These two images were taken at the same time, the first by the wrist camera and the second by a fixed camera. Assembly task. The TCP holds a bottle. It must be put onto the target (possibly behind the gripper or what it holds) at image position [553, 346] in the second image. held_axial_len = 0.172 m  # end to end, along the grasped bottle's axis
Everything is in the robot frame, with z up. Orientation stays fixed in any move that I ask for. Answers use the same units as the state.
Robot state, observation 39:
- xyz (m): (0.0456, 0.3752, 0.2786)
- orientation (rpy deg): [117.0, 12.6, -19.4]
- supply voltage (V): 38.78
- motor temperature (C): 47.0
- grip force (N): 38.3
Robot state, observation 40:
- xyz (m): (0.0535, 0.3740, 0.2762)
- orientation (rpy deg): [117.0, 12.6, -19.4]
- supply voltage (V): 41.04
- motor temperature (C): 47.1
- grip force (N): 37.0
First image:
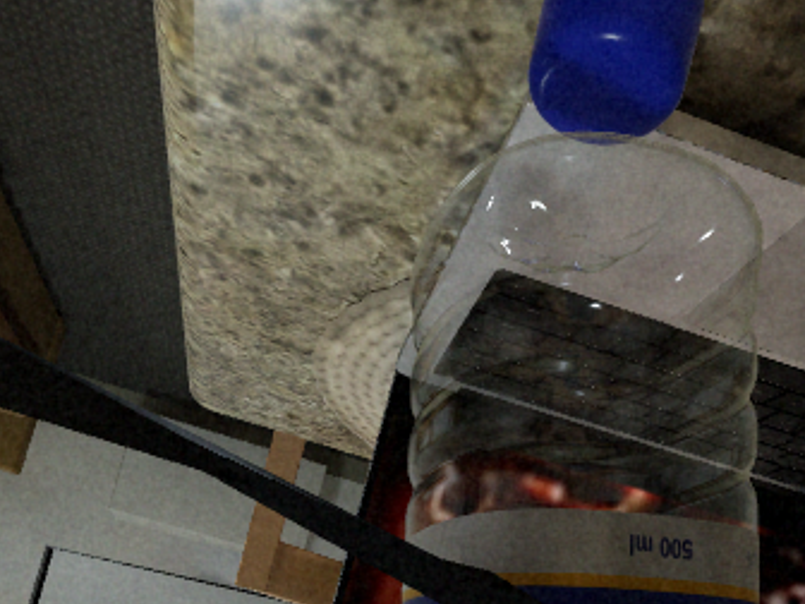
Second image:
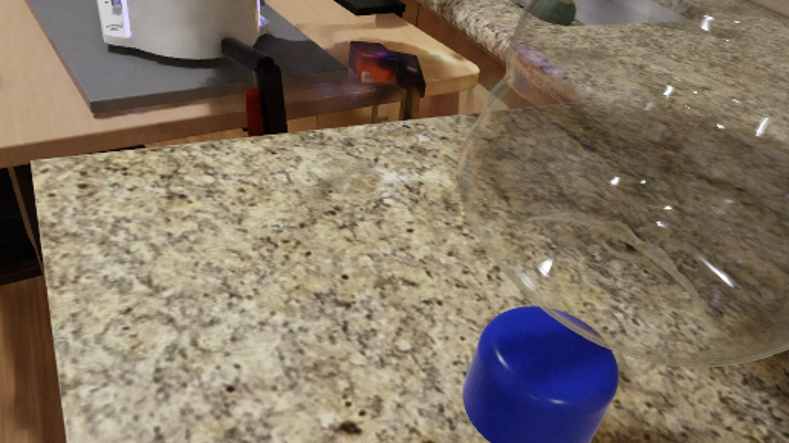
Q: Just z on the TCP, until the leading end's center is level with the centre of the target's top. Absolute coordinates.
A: (0.0535, 0.3740, 0.2540)

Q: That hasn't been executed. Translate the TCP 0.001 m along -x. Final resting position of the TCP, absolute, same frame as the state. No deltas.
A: (0.0525, 0.3740, 0.2762)

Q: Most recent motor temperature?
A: 47.1 C
